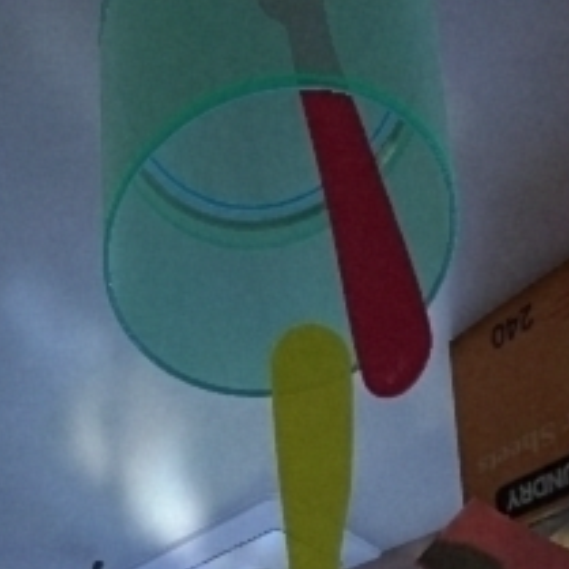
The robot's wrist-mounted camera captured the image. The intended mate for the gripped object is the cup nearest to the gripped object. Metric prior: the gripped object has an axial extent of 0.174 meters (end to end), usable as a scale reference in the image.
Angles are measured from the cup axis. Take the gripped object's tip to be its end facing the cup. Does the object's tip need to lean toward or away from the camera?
It needs to lean away from the camera.
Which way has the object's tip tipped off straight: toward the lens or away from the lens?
Toward the lens, by 5°.
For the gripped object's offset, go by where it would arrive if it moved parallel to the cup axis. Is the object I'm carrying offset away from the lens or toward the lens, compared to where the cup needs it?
It's offset away from the lens.
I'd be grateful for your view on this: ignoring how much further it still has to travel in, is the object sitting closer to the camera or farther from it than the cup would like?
farther
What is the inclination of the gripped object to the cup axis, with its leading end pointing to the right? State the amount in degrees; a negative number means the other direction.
1
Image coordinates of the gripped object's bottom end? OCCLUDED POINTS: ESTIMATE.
(308, 325)
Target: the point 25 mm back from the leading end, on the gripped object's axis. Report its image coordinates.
(312, 415)
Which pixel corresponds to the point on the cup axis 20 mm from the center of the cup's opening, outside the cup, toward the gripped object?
(281, 351)
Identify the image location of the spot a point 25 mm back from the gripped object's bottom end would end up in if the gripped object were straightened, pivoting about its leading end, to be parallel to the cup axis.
(314, 410)
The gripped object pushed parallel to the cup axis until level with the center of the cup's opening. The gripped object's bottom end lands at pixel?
(308, 324)
